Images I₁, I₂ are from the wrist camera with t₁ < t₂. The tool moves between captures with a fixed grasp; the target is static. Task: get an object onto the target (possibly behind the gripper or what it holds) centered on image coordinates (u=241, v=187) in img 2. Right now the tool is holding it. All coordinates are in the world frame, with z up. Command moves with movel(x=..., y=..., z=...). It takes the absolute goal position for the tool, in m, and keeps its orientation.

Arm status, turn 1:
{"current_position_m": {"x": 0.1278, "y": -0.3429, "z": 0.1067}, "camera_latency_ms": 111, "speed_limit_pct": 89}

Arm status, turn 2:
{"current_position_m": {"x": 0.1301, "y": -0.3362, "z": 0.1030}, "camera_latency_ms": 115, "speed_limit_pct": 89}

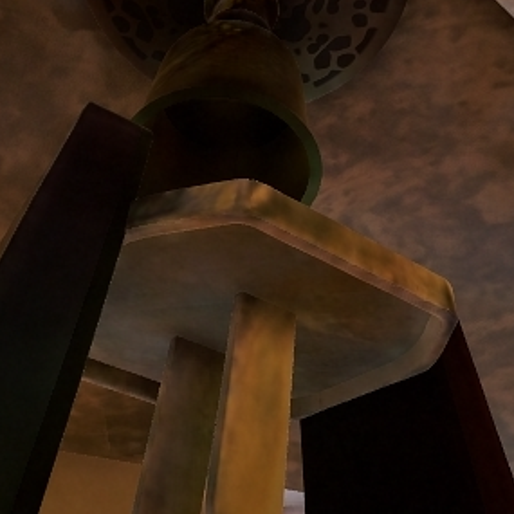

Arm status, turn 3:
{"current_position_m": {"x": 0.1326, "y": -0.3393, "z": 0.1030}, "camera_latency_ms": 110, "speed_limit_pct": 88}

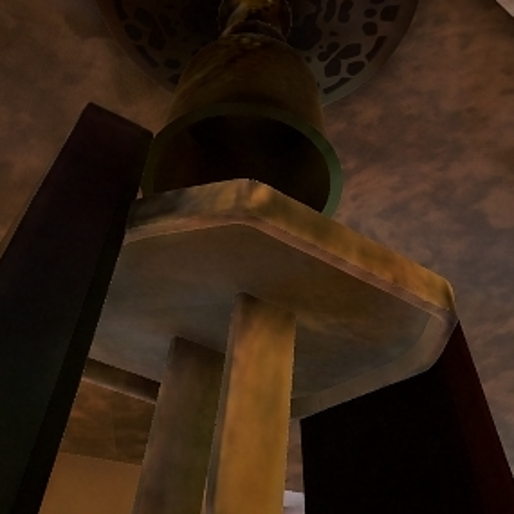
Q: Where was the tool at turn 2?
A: {"x": 0.1301, "y": -0.3362, "z": 0.1030}
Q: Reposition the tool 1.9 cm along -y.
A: movel(x=0.1326, y=-0.3583, z=0.1030)
